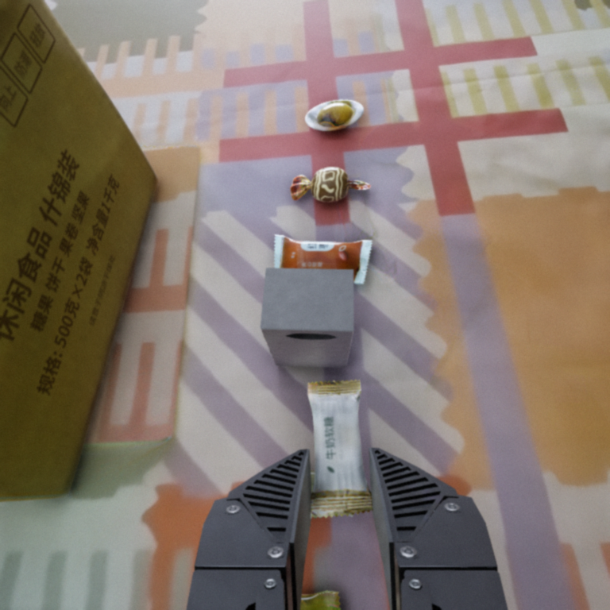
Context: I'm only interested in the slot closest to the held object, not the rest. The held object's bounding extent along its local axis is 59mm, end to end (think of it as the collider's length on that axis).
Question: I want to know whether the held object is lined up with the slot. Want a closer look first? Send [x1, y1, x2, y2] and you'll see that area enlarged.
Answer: [180, 290, 450, 560]
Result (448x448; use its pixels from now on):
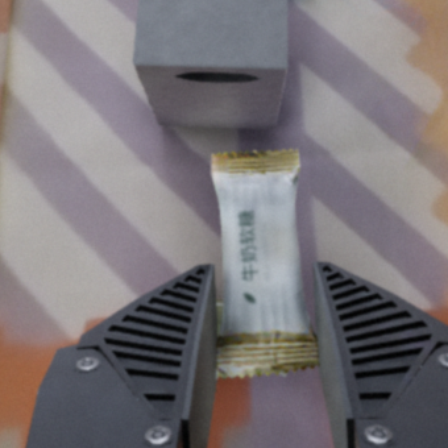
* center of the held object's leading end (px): [254, 150]
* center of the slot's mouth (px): [218, 77]
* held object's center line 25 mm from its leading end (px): [260, 239]
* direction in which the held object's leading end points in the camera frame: [-0.03, -0.88, 0.47]
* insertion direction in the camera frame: [0.04, -0.92, 0.40]
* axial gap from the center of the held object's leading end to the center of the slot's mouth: 19.3 mm
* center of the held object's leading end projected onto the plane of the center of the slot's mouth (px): [255, 86]
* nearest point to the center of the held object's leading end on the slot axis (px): [215, 142]
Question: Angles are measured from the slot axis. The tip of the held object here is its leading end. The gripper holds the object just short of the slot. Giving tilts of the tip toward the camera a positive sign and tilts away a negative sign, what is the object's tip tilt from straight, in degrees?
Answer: -4.3°
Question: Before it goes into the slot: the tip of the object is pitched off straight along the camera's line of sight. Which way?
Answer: Away from the lens
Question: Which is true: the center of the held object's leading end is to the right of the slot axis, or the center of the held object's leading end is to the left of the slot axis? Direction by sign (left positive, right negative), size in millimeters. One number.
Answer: -11.2
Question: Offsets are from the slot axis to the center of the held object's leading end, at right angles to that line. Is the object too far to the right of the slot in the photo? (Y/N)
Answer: Y
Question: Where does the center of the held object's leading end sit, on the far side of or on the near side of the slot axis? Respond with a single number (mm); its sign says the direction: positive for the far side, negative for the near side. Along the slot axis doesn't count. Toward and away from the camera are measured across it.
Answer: 7.4
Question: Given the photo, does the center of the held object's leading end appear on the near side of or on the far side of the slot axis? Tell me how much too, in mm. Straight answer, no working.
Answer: 7.4 mm to the far side
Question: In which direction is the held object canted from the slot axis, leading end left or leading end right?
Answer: left
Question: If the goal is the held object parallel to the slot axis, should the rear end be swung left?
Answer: yes
